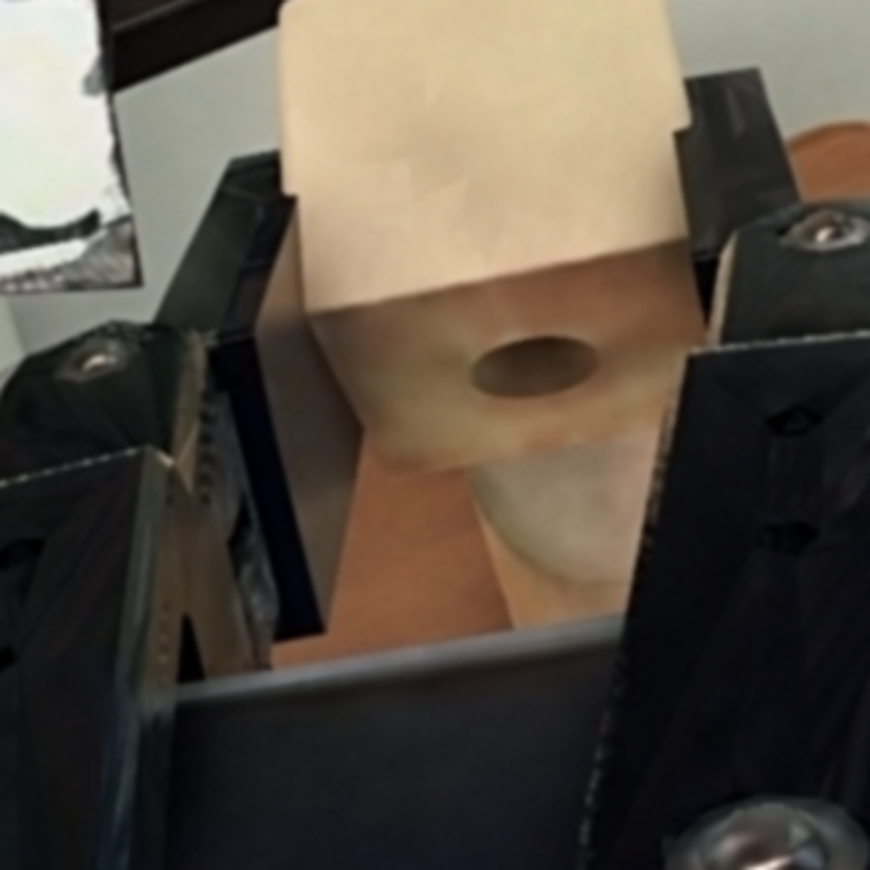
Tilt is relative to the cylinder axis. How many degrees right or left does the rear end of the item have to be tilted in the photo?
4° right.
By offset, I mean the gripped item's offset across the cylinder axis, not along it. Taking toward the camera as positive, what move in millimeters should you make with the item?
3.0 mm
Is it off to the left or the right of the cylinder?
left
